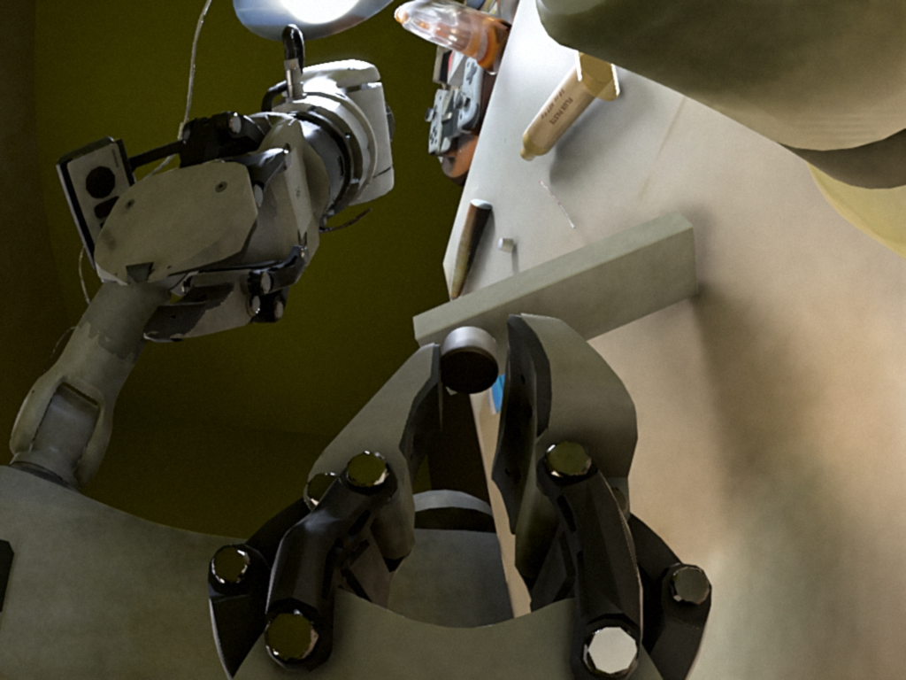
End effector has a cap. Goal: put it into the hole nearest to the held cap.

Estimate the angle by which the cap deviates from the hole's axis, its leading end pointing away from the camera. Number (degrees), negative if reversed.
4

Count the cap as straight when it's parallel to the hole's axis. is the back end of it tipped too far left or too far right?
left

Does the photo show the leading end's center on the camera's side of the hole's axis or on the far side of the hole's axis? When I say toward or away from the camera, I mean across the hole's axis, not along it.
camera's side

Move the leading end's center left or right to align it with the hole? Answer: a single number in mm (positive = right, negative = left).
0.5

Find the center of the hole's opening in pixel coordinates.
[472, 351]

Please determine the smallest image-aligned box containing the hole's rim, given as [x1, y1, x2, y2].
[446, 331, 497, 370]

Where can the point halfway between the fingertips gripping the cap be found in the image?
[470, 354]

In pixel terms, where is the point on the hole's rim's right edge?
[497, 345]

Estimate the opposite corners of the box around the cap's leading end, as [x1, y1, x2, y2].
[443, 326, 495, 367]

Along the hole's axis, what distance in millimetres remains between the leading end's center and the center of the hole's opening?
8.4 mm

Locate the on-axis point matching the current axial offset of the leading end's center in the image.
[477, 369]

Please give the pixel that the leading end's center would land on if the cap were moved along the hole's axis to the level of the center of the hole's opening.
[465, 329]
